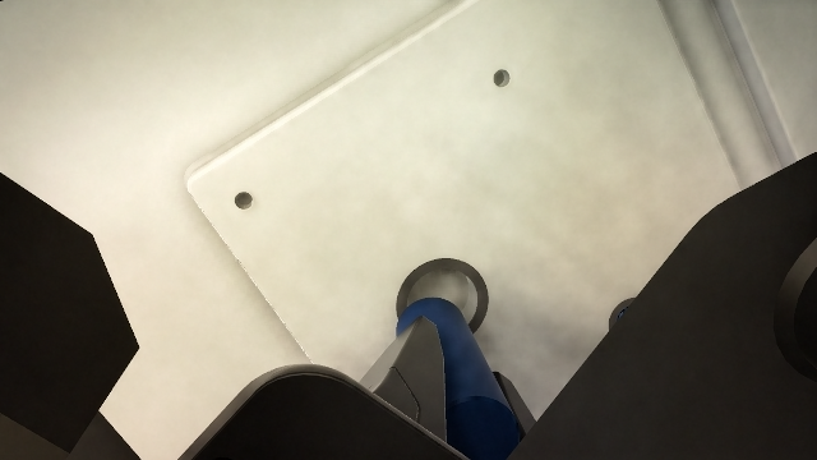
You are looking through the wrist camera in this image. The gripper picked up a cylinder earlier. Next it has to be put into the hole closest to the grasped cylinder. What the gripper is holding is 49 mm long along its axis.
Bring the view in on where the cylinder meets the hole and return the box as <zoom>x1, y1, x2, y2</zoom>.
<zoom>300, 160, 600, 460</zoom>
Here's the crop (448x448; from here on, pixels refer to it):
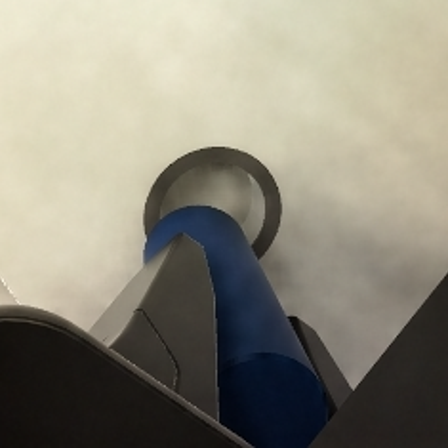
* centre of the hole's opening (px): (213, 215)
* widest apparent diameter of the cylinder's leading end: 105 px
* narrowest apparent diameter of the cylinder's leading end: 97 px
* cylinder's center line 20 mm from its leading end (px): (216, 309)
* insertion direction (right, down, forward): [-0.19, -0.24, 0.95]
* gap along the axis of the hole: 1.5 mm
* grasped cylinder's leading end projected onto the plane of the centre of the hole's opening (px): (193, 250)
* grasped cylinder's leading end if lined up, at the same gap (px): (215, 218)
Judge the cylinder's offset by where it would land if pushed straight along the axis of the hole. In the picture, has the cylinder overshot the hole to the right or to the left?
It has overshot to the left.
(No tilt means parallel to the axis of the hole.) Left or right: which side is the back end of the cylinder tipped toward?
Left
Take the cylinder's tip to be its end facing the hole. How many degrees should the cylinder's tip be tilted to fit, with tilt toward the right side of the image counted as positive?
-4°
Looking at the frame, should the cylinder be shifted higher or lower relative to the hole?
Higher
